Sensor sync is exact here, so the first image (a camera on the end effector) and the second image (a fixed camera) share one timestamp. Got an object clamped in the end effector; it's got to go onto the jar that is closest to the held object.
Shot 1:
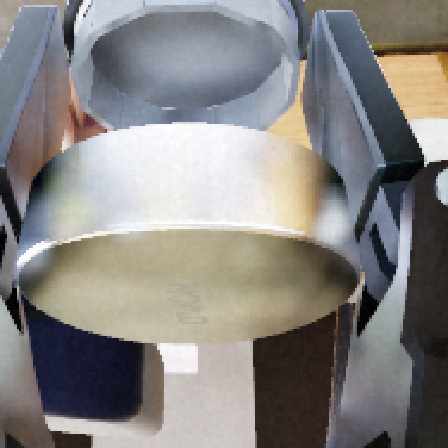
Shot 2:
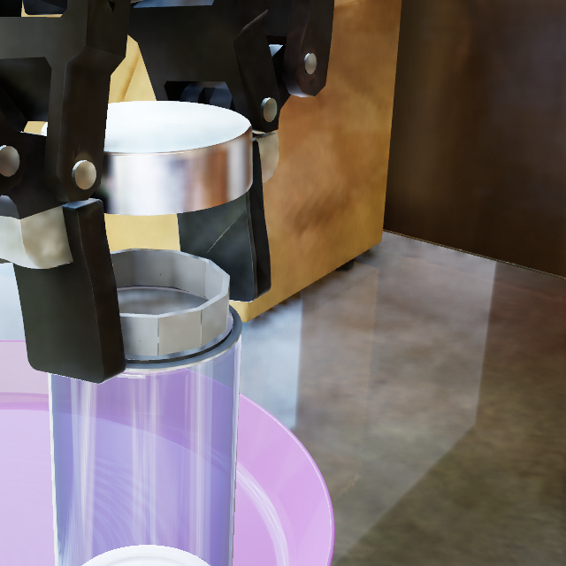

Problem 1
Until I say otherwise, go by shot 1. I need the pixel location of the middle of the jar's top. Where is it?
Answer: (186, 89)
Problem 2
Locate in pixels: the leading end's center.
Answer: (187, 218)
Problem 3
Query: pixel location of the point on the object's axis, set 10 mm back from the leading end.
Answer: (187, 285)
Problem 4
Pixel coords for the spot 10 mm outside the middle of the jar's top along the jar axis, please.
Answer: (185, 140)
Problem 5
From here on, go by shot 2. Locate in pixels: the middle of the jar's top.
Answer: (145, 280)
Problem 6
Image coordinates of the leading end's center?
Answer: (149, 182)
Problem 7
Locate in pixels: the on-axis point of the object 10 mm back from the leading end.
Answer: (147, 136)
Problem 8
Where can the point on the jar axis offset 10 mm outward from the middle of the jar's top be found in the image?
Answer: (145, 238)
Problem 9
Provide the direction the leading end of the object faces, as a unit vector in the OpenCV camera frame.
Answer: [-0.01, 0.93, 0.38]
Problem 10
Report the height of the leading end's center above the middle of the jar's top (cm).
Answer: 2.27
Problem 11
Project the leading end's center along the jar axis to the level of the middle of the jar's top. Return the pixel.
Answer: (149, 280)
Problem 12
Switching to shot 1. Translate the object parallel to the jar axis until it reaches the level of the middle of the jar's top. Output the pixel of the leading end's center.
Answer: (188, 91)
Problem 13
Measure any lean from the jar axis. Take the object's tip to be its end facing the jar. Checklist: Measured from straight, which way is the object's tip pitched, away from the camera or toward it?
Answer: The tip is pitched 3° away from the camera.
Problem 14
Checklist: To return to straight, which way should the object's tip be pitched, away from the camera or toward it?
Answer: The tip should be pitched 3° toward the camera.
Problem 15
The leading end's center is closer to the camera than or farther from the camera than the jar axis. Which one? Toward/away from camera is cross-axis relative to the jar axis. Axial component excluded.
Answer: farther
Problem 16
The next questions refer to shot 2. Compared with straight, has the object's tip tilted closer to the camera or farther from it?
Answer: Closer to the camera.
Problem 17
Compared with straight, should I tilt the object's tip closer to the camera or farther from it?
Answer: Farther from the camera.
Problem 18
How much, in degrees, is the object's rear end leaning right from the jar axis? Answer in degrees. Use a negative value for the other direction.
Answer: -2
